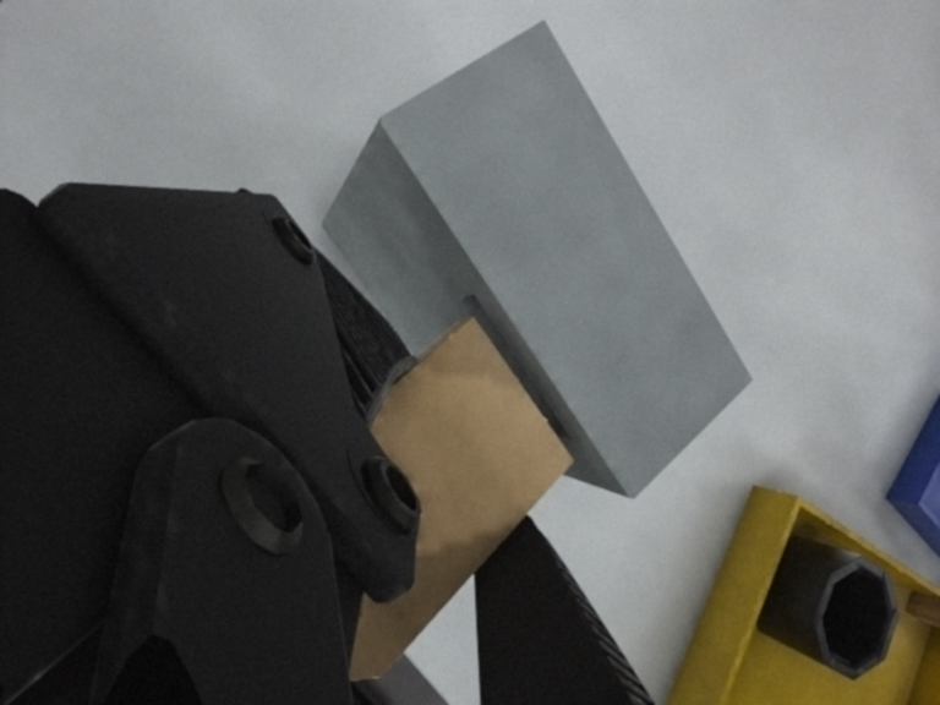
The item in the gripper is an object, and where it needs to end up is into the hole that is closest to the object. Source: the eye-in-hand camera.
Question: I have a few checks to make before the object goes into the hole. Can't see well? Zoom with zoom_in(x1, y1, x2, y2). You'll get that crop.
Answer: zoom_in(330, 170, 720, 560)
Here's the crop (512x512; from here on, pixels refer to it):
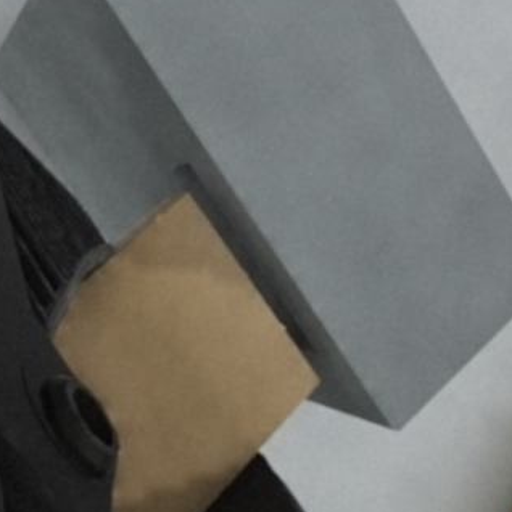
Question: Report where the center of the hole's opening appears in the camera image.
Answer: (244, 260)
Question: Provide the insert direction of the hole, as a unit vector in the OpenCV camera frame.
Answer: [0.75, -0.59, 0.30]
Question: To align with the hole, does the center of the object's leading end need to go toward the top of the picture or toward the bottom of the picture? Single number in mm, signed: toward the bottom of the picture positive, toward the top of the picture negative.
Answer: -3.7
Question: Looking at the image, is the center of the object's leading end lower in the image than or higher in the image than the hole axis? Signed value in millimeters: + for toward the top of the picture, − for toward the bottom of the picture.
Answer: -3.7
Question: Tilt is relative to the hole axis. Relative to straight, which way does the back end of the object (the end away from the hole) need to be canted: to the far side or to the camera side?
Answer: Far side
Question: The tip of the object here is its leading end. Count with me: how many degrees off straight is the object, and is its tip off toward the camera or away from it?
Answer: 7 degrees, away from the camera.
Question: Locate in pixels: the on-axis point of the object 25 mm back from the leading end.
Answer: (128, 405)
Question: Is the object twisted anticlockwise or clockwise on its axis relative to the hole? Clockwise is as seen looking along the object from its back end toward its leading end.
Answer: clockwise
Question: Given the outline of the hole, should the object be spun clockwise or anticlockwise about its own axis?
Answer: anticlockwise
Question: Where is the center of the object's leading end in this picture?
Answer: (246, 289)
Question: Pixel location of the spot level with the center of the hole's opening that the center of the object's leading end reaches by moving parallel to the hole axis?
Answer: (271, 269)
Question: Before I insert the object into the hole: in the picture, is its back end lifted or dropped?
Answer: Dropped
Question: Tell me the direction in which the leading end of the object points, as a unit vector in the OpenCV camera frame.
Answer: [0.68, -0.61, 0.41]
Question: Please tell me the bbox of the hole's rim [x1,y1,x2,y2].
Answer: [171, 162, 317, 353]
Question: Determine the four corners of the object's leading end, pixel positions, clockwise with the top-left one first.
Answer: (169, 195), (188, 190), (322, 381), (298, 377)
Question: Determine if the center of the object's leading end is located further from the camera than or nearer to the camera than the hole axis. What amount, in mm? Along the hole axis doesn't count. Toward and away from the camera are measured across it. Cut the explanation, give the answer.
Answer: nearer, 6.7 mm
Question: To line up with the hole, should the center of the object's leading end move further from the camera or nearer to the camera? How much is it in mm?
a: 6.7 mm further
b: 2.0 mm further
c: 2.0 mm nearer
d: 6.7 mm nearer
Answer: a
